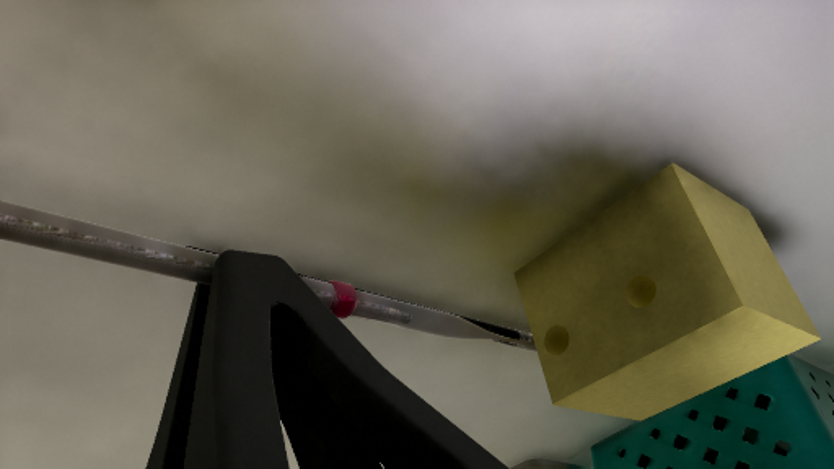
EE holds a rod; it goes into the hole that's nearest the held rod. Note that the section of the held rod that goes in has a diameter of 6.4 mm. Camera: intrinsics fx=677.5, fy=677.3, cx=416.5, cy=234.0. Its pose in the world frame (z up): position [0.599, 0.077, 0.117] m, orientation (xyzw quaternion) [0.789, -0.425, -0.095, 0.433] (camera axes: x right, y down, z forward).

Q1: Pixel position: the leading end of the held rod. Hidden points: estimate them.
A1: [533, 345]
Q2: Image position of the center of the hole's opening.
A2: [556, 340]
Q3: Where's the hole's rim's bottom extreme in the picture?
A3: [552, 355]
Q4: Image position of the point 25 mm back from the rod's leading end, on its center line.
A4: [474, 332]
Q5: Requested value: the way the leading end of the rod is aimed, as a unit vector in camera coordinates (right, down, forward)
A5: [0.74, 0.25, 0.62]
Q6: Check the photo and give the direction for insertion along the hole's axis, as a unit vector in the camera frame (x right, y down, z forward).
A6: [0.75, 0.26, 0.60]
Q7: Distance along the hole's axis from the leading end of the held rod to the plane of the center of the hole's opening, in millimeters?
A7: 3.7 mm
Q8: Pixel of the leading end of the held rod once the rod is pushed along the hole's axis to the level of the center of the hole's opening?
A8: [541, 347]
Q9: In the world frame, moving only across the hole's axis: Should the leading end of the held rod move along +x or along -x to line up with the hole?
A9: +x
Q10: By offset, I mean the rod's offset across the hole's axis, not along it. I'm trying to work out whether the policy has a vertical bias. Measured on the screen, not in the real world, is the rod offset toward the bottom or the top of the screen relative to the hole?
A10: Bottom
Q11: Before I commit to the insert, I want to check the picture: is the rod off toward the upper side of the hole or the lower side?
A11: It's off toward the lower side in the picture.
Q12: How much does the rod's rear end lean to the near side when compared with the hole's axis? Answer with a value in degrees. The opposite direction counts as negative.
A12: 1
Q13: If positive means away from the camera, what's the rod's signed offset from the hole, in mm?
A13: +4.9 mm
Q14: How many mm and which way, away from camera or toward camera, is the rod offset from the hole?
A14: 4.9 mm away from the camera.
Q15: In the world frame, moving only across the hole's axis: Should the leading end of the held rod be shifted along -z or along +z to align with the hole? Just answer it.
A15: +z
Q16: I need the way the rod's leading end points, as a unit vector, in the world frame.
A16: [-0.01, -1.00, -0.02]
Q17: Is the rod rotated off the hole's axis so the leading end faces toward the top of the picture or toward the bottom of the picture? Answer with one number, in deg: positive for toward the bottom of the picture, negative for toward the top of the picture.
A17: -1
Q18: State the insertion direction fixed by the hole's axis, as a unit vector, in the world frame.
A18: [0.00, -1.00, 0.00]
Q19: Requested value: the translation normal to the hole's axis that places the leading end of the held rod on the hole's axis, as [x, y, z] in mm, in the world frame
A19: [5.9, 0.0, 0.8]
